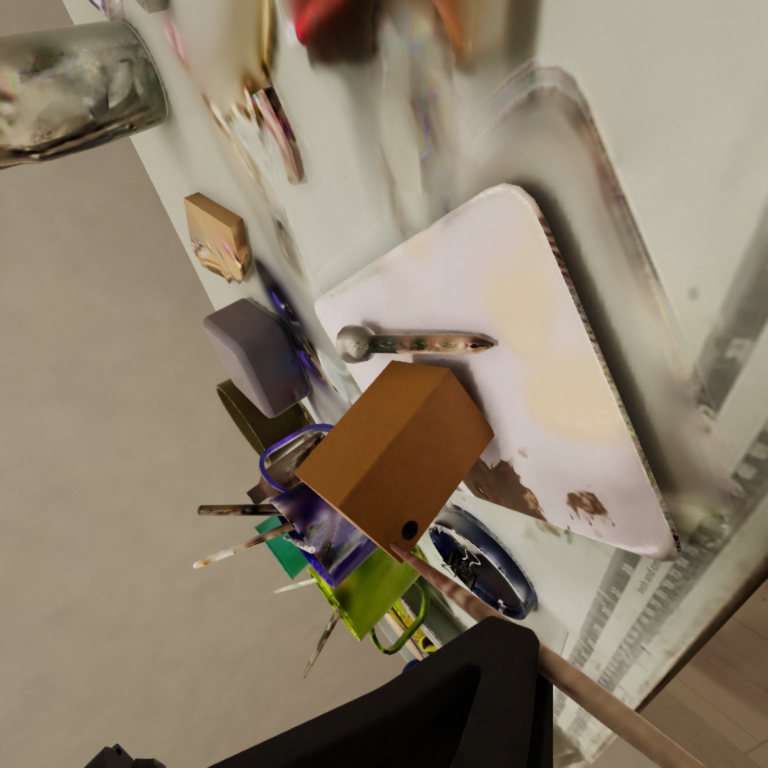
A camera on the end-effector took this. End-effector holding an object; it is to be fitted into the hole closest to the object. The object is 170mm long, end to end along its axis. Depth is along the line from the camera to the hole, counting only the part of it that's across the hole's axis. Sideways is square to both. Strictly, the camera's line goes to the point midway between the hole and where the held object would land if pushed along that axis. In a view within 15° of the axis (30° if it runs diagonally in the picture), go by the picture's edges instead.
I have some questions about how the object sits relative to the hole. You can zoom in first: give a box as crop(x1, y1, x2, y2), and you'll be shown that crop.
crop(310, 480, 440, 610)
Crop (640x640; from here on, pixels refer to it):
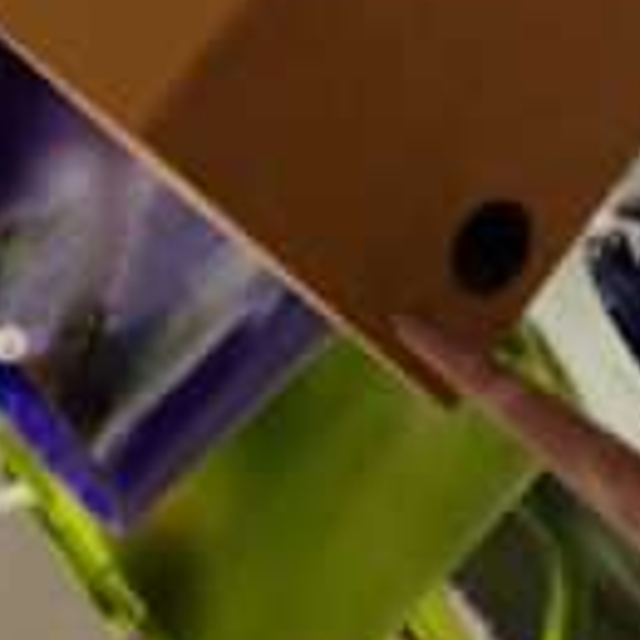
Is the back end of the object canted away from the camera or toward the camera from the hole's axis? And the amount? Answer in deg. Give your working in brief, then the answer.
Leading end at (402, 315)
30 mm back along its center line: (585, 455)
If it were straight, that would be at (636, 497)
The difference has a component of 58.4 px toward the camera
At about 9.75 px/mm, that's 58.4 / 9.75 = 6.0 mm
Its back end leans asin(6.0 / 30) = 12° that way, so its leading end points away from the camera
So: Toward, 12°
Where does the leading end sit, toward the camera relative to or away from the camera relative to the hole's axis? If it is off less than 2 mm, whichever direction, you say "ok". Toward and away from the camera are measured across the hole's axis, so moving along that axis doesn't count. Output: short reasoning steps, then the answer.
Leading end at (402, 315), hole at (492, 247)
Gap along the axis ≈ 1.5 mm
Pushed straight in, it lands at (392, 307)
Its miss has a component of 51.7 px toward the camera
Scale that way ≈ 8.83 px/mm
Offset = 51.7 / 8.83 = 5.9 mm
So: Toward
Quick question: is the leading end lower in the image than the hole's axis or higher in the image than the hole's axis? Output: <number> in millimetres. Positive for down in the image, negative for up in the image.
8.7
